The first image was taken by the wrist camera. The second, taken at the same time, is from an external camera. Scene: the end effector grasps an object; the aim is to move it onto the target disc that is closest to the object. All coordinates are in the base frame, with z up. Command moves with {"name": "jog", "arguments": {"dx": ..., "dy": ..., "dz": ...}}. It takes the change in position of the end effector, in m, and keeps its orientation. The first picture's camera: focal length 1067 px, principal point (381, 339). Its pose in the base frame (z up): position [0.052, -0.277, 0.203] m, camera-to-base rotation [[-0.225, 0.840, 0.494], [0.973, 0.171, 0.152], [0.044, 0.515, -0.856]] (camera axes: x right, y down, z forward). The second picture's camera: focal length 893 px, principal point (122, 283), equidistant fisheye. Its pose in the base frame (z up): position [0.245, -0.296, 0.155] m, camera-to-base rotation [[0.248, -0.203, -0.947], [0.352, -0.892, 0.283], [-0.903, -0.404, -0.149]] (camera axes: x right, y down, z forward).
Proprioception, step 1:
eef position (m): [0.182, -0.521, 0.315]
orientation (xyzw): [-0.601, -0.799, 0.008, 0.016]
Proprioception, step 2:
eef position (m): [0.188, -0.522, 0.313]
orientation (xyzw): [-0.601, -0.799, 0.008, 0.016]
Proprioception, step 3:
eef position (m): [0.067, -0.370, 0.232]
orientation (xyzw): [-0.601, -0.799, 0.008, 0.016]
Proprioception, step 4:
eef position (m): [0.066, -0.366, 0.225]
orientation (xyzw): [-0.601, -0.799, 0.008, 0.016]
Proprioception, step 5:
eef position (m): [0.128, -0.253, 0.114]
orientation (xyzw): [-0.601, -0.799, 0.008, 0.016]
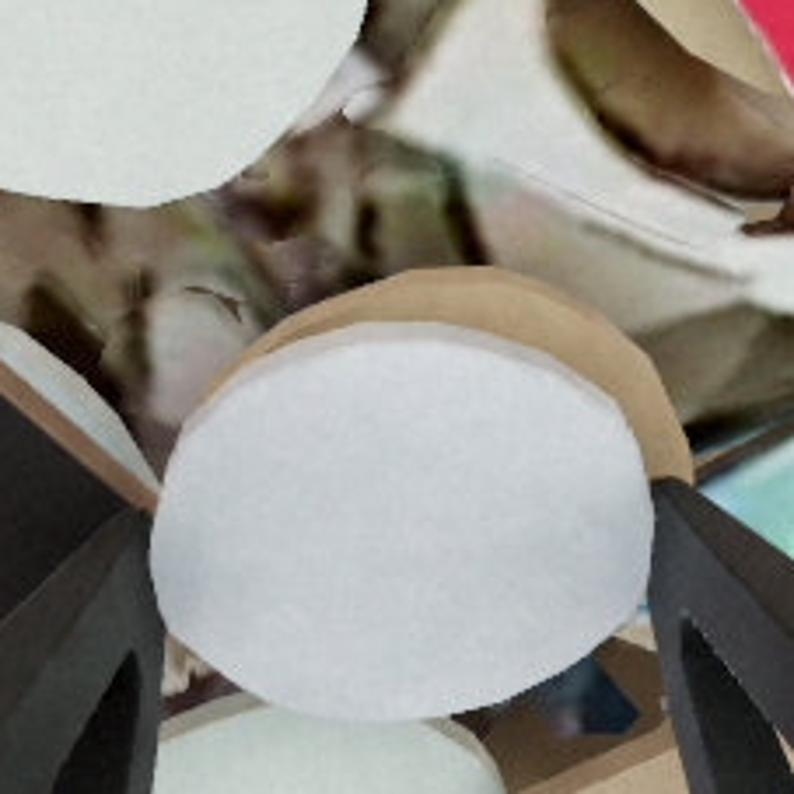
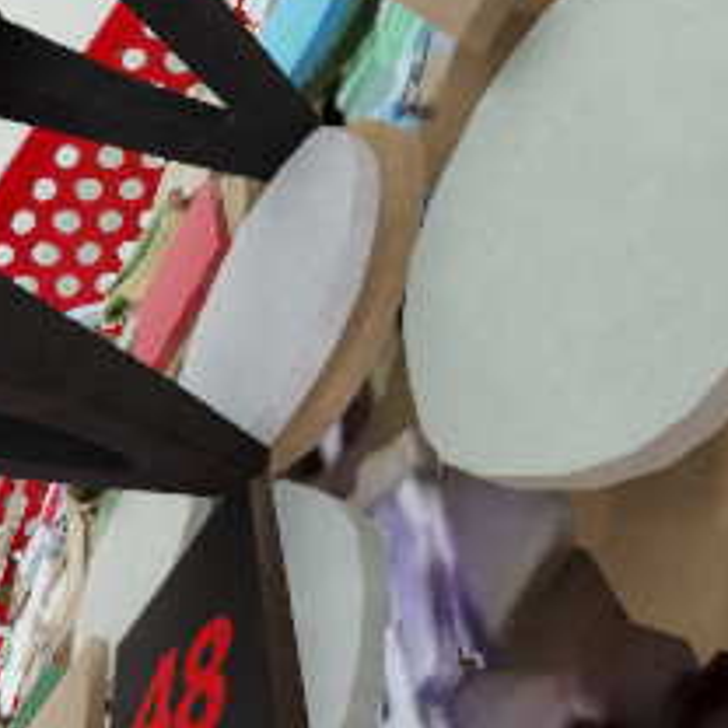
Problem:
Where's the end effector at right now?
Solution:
[0.128, -0.253, 0.114]
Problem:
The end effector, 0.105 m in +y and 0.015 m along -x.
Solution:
{"name": "jog", "arguments": {"dx": -0.015, "dy": 0.105, "dz": 0.000}}
